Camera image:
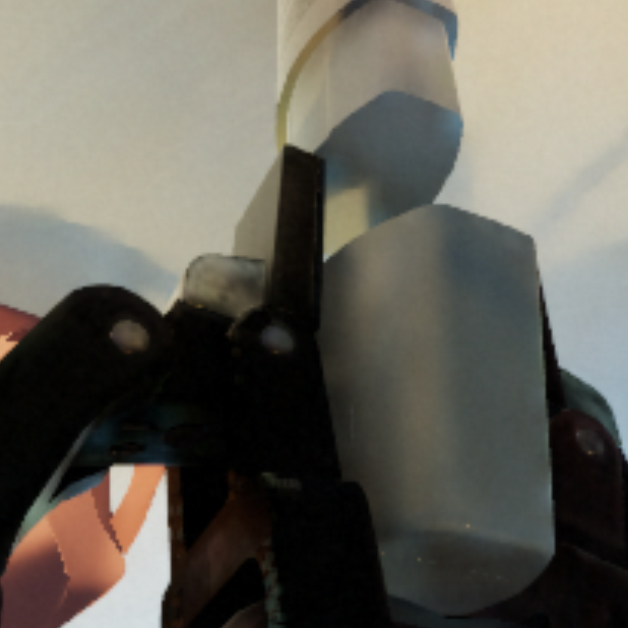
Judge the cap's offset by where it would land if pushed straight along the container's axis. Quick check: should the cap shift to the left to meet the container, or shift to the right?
It should shift to the left.

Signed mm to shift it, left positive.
4.3 mm

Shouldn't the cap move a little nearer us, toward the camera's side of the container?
No

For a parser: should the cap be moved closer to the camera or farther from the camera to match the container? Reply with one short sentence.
It should be moved farther from the camera.

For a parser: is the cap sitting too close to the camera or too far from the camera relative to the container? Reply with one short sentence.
It is too close to the camera.

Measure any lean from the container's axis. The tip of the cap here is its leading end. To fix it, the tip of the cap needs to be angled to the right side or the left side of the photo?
It needs to be angled to the left side.

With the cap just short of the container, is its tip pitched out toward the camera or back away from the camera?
Out toward the camera

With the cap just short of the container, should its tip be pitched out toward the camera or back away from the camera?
Back away from the camera

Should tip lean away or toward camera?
away
